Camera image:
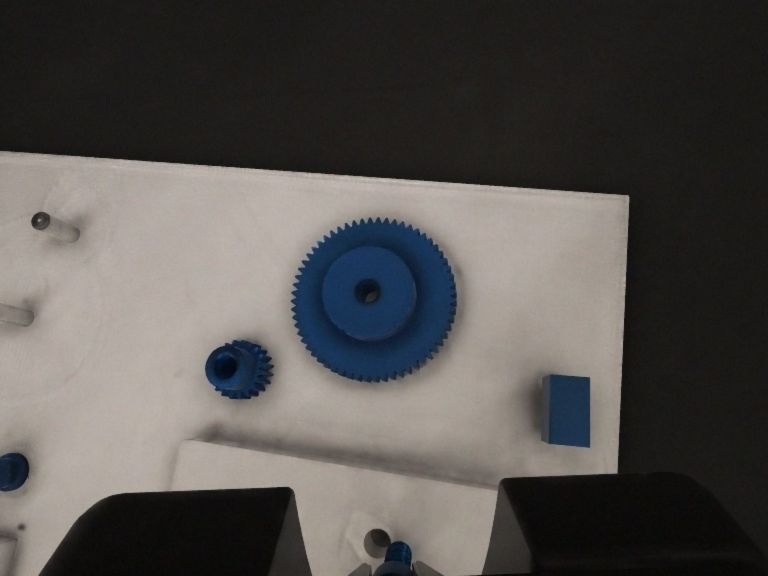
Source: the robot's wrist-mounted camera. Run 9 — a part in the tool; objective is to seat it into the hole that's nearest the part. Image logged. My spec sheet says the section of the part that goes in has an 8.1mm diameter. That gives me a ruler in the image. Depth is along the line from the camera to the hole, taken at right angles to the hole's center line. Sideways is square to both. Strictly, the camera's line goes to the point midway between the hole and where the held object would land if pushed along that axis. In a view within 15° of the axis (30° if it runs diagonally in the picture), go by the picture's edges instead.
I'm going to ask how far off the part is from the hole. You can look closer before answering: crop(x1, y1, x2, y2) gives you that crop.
crop(330, 446, 460, 576)
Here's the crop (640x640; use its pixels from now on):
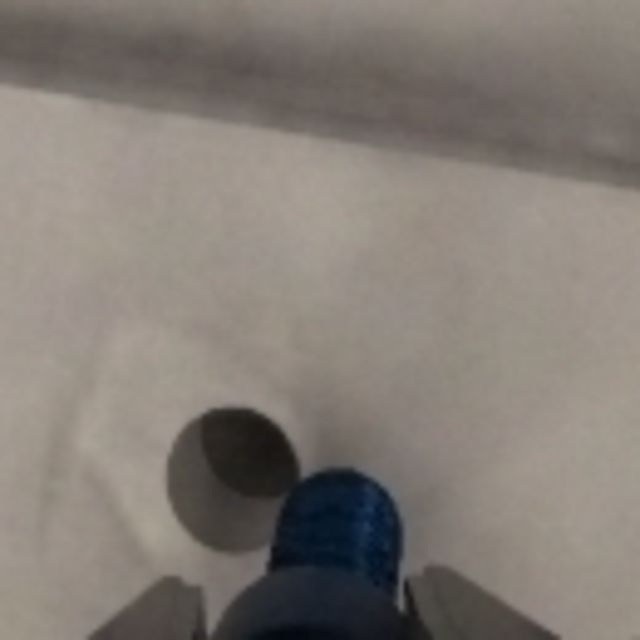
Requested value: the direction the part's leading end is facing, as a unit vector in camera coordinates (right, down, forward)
[0.10, 0.09, 0.99]
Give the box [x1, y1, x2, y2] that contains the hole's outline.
[167, 407, 299, 551]
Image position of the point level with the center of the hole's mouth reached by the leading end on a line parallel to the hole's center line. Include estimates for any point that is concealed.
(345, 517)
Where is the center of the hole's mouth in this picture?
(232, 479)
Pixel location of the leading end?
(340, 529)
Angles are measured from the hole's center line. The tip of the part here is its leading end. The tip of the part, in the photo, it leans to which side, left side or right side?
left
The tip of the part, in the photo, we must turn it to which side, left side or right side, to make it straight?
right
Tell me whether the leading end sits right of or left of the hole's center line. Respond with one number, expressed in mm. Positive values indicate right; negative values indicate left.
7.6
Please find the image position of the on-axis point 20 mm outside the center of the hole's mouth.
(181, 564)
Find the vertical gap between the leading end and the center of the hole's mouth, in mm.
3.1 mm
